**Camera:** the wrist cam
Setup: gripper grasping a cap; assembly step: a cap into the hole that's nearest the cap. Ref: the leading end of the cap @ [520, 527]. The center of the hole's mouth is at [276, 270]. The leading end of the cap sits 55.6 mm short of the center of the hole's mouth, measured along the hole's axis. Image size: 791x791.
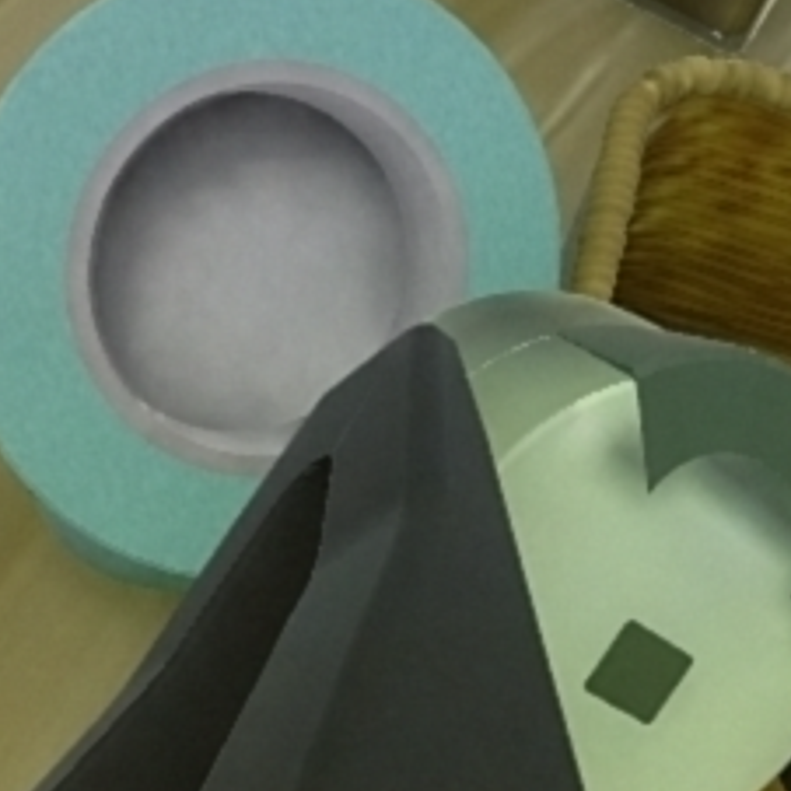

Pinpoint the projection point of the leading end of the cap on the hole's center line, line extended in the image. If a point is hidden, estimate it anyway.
[430, 311]

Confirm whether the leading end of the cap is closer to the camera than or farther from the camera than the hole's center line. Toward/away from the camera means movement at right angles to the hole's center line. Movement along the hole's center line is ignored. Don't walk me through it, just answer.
farther

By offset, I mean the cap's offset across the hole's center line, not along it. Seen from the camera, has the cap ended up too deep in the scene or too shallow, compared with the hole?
Too deep

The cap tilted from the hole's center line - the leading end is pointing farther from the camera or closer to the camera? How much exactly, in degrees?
1° farther

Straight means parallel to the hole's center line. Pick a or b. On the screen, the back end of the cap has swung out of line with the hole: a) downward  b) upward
a

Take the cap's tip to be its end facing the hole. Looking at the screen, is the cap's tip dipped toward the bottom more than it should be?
No

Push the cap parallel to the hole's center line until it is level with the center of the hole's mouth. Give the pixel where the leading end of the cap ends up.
[346, 424]

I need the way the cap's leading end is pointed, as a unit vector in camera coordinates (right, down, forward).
[-0.45, -0.33, 0.83]
